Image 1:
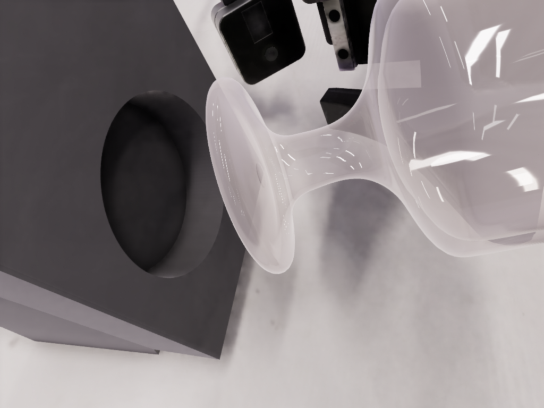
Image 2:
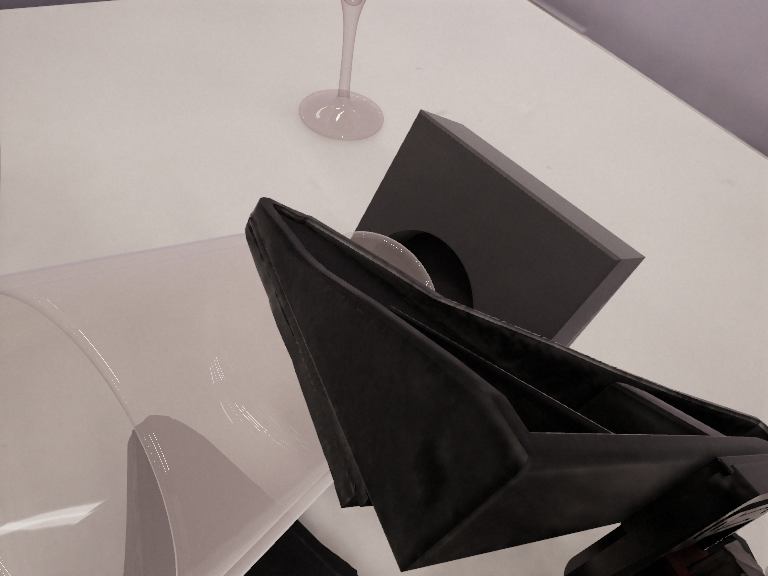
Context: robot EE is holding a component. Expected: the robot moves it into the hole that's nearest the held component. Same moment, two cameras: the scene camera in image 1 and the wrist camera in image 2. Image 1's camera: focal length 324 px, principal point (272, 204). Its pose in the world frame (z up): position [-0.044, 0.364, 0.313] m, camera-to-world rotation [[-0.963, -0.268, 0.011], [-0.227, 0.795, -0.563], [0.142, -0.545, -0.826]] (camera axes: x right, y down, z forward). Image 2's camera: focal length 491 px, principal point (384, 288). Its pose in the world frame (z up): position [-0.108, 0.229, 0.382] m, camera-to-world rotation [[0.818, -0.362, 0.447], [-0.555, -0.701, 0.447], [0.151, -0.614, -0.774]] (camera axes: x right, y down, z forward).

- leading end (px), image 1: (251, 178)
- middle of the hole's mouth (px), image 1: (178, 185)
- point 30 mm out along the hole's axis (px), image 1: (265, 178)
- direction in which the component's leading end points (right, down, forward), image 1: [-0.94, 0.26, 0.23]
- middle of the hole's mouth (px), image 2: (410, 301)
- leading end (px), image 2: (368, 307)
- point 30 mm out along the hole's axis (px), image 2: (359, 309)
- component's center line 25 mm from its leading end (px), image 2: (331, 327)
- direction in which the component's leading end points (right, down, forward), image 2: [0.45, -0.22, 0.87]
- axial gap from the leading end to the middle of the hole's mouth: 25.7 mm
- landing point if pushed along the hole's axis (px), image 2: (410, 301)
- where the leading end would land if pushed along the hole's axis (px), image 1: (177, 184)
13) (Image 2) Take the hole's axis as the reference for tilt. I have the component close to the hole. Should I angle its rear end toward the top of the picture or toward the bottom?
Top
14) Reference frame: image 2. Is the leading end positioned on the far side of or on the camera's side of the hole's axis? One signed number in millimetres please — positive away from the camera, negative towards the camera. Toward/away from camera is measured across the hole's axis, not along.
-0.4
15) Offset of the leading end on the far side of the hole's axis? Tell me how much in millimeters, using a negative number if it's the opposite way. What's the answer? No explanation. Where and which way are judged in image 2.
-0.4
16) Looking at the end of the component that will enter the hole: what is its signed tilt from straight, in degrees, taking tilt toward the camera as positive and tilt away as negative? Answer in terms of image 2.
-11°
